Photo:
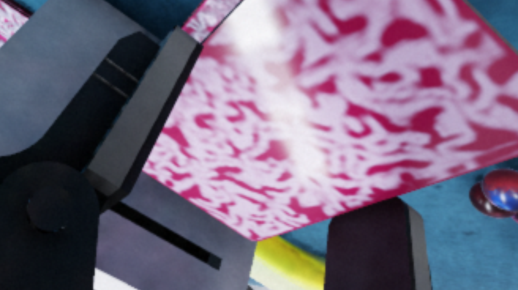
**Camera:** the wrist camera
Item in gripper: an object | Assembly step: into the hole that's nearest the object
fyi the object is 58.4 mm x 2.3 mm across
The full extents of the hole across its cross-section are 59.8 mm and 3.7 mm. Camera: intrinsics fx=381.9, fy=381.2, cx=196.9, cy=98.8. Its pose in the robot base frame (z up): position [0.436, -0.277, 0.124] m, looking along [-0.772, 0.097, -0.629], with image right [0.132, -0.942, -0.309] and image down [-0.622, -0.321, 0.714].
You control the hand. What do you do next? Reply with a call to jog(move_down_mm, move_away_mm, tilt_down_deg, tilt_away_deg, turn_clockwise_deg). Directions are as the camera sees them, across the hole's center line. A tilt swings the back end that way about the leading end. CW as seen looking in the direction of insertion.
jog(0.5, -6.9, 2, -4, -2)
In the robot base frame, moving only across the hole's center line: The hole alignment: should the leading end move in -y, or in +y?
+y
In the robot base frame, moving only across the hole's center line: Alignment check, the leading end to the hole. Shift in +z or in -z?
+z
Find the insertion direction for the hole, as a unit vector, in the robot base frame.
[-0.91, 0.41, 0.00]
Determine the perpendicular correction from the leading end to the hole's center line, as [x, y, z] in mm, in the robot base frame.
[1.6, 3.5, 5.7]
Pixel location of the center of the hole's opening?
(139, 219)
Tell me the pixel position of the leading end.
(184, 194)
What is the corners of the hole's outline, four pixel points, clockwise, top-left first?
(65, 170), (210, 253), (207, 263), (59, 180)
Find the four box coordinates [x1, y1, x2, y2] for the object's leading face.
[106, 141, 253, 242]
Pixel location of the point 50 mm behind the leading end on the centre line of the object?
(300, 126)
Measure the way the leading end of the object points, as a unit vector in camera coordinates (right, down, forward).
[-0.54, 0.47, 0.69]
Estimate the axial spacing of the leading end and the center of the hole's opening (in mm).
21.8 mm
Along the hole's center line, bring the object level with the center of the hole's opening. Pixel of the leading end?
(154, 209)
